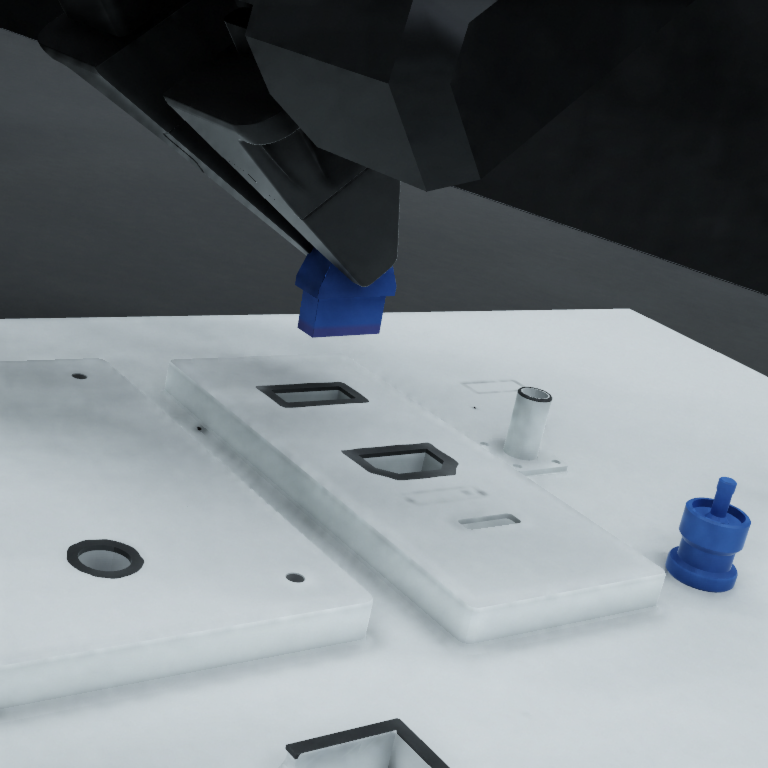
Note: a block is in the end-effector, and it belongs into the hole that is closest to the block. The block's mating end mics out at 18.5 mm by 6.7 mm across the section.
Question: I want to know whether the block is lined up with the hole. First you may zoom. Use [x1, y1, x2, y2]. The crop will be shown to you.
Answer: [220, 260, 420, 460]
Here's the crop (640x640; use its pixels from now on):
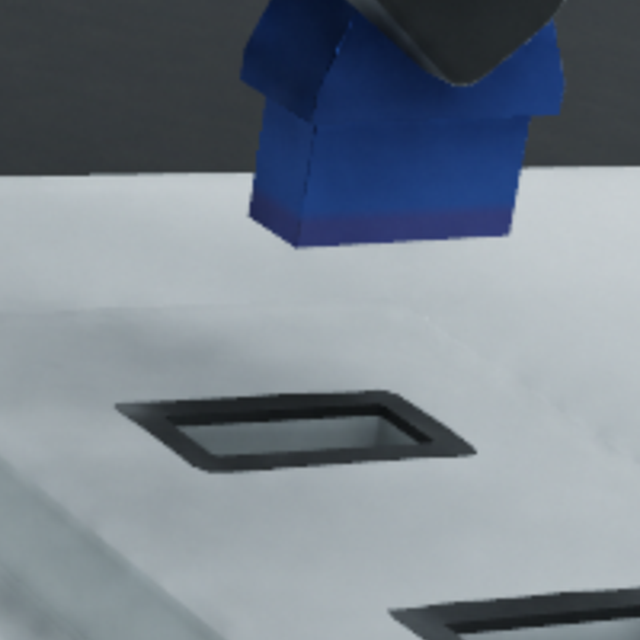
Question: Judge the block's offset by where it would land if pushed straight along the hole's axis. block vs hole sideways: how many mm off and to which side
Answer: 2.7 mm, right
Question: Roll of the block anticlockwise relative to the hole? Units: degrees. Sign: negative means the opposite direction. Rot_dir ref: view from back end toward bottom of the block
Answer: -1
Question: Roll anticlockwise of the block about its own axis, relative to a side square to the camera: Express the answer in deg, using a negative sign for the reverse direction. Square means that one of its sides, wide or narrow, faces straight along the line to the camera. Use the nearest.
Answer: 36
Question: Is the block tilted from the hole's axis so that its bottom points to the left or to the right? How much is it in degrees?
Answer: 2° right
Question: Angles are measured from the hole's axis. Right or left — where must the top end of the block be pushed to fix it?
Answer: It must be pushed to the right.
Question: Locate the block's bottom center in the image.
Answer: (379, 226)
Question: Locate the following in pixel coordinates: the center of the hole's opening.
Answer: (300, 429)
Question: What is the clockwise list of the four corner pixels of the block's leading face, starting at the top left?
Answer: (246, 215), (460, 204), (510, 236), (295, 248)
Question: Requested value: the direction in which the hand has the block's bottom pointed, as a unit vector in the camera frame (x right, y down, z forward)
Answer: [-0.17, 0.92, 0.35]
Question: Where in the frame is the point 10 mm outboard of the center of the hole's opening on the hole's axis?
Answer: (325, 301)
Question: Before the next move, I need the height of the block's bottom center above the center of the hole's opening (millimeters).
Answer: 16.0
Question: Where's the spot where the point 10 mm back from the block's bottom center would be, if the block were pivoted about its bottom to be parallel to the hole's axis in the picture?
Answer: (406, 93)
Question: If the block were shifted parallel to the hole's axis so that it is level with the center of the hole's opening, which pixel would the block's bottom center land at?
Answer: (338, 432)
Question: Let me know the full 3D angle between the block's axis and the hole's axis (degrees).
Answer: 2
